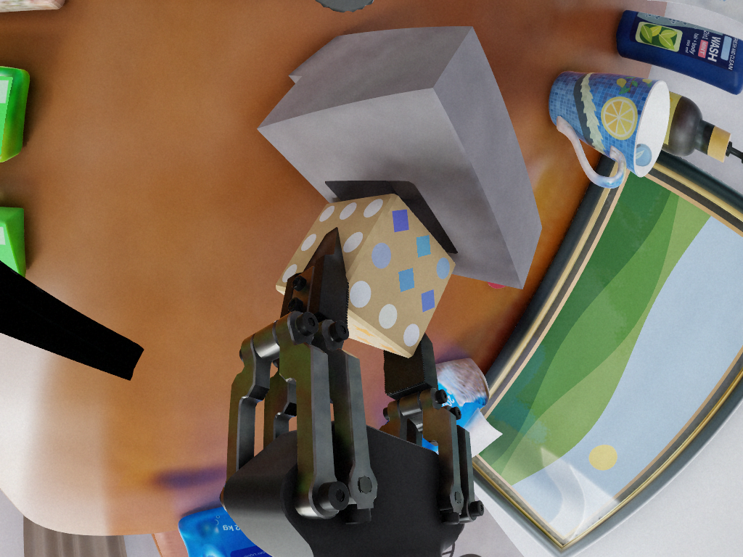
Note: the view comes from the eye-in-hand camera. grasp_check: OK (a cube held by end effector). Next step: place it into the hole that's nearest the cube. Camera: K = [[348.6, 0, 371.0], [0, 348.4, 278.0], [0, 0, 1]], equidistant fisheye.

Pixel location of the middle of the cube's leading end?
[390, 231]
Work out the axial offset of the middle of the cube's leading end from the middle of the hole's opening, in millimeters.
3
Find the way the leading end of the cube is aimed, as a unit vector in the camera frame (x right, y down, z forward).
[0.45, -0.84, 0.30]
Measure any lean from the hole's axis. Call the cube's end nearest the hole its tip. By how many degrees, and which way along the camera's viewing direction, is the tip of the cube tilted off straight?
3° away from the camera
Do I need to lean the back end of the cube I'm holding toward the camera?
No.
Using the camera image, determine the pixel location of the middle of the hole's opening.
[391, 216]
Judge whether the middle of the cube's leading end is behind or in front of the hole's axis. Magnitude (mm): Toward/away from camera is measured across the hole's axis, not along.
9 mm behind
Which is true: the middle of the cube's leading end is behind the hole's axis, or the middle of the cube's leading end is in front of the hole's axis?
behind
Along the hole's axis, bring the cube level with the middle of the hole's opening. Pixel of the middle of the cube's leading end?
[393, 225]
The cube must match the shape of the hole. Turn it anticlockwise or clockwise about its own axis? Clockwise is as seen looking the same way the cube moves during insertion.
clockwise
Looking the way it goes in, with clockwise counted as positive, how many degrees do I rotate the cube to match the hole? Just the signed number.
+10
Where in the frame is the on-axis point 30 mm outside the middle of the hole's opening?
[363, 269]
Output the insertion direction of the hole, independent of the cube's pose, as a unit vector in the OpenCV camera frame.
[0.45, -0.86, 0.25]
